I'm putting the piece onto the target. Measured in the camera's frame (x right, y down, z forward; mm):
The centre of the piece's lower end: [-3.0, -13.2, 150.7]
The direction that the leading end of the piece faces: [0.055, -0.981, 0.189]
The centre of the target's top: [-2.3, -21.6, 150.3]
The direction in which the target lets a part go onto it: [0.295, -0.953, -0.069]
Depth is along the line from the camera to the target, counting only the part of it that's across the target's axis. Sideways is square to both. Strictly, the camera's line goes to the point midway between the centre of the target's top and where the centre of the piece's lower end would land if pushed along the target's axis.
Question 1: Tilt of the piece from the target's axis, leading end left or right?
Left
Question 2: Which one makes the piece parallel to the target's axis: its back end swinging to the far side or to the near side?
Far side
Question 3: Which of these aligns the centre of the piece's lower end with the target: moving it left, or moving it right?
Left
